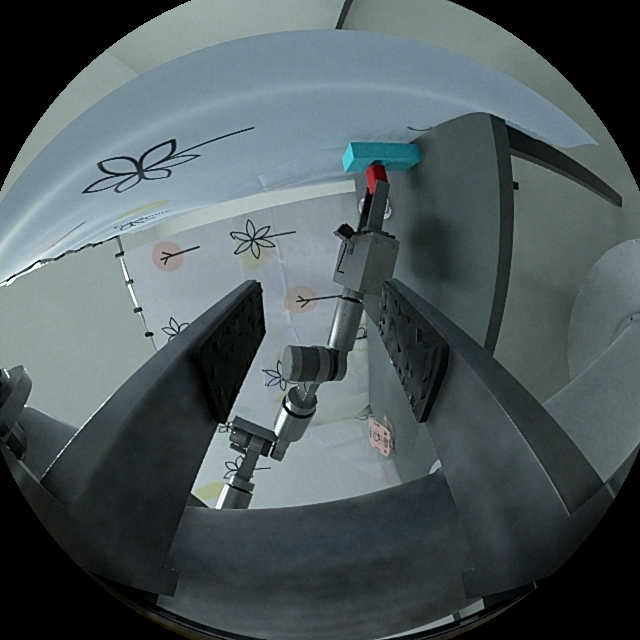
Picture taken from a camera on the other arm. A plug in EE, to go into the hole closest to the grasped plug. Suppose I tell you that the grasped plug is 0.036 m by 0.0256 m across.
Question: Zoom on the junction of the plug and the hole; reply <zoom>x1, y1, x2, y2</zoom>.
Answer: <zoom>320, 110, 420, 210</zoom>
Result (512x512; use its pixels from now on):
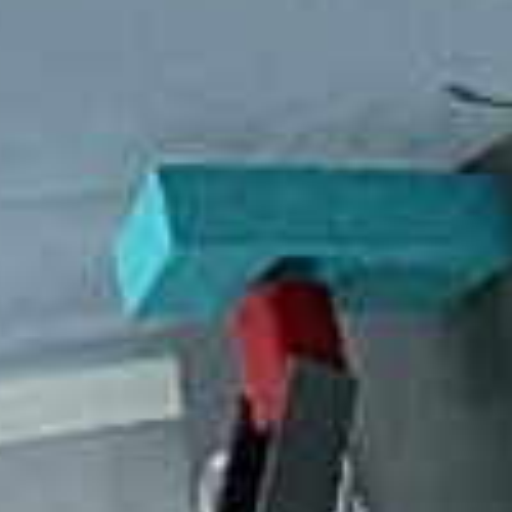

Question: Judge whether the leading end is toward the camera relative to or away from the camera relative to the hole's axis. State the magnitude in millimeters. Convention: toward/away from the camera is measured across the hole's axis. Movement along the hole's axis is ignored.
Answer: Hard to tell from this view: probably between 10.0 mm away and 32.0 mm away. A closer look or another angle would help.

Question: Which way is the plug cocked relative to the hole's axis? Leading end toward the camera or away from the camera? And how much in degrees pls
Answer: toward, 1°

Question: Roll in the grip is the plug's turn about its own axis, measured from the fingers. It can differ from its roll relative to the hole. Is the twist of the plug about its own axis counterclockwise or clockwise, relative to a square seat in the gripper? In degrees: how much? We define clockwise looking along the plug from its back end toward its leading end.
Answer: counterclockwise, 1°

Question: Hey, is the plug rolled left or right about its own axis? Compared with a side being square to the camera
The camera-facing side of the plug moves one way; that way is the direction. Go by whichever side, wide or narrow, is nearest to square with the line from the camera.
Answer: right
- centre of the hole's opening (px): (301, 275)
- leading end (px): (280, 295)
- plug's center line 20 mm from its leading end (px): (291, 348)
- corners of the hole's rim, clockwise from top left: (279, 254), (360, 255), (320, 294), (244, 295)
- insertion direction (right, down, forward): [-0.15, -0.95, -0.26]
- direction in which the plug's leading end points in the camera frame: [-0.17, -0.94, -0.28]
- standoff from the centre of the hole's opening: 1.9 mm
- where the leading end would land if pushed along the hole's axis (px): (279, 290)
